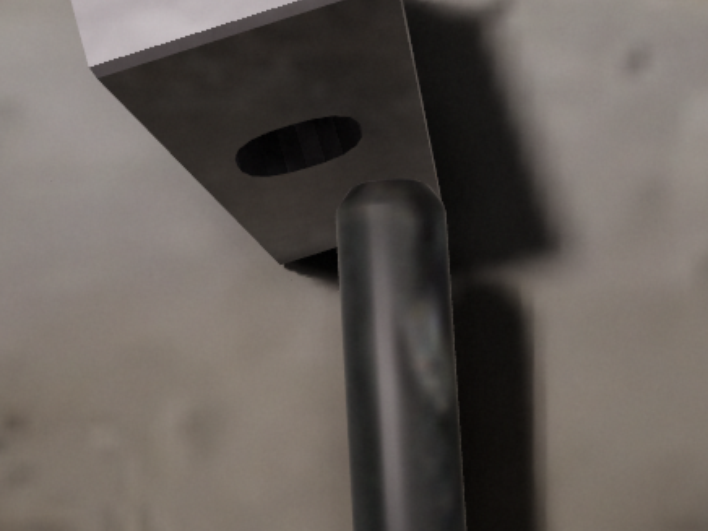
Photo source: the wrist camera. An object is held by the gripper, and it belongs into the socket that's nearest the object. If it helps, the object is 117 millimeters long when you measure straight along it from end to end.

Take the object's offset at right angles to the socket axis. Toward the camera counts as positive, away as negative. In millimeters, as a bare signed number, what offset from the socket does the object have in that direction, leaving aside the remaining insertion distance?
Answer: -2.4
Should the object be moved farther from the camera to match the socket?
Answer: No
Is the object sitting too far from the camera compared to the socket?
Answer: Yes
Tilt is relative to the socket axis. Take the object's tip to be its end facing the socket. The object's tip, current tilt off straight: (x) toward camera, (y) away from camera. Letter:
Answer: x
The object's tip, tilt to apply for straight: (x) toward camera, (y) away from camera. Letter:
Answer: y
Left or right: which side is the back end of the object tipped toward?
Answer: Left
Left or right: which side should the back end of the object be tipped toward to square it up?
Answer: Right
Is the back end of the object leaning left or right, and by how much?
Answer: Left, 14°
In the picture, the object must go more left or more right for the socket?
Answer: More left
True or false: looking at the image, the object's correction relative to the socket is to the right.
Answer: False
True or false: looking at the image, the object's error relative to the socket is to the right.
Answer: True
